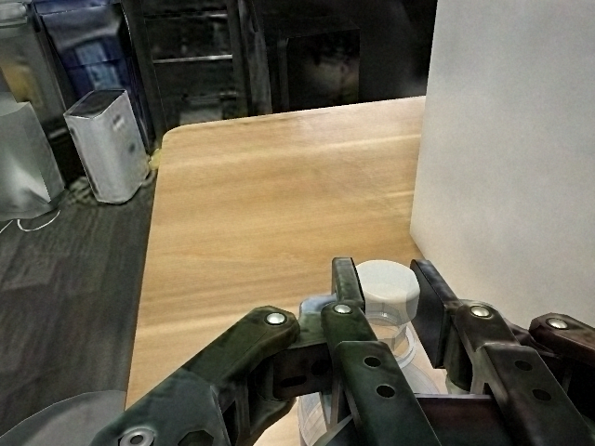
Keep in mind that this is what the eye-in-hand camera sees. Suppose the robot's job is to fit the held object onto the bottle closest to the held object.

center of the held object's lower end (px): (381, 303)
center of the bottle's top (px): (379, 318)
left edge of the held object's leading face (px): (347, 298)
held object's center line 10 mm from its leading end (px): (384, 280)
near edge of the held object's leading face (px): (380, 325)
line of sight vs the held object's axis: 53 deg
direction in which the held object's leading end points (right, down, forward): [-0.02, 0.89, 0.46]
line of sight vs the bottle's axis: 42 deg
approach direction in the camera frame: [0.05, 0.81, 0.59]
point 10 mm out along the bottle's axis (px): (380, 299)
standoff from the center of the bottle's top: 8.0 mm
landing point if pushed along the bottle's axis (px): (380, 318)
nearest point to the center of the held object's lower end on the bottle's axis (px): (380, 303)

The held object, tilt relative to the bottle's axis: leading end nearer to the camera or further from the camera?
nearer

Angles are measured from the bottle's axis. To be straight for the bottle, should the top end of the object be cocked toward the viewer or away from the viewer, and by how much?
Toward the viewer, 9°

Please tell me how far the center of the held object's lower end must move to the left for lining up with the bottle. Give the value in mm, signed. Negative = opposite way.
0.5

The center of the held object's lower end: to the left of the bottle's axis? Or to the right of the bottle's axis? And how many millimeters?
0.5 mm right

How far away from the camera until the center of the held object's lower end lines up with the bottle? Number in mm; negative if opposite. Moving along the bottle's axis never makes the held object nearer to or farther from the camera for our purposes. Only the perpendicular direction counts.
-0.3

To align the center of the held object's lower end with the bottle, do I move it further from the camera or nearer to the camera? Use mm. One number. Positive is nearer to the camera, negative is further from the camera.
0.3
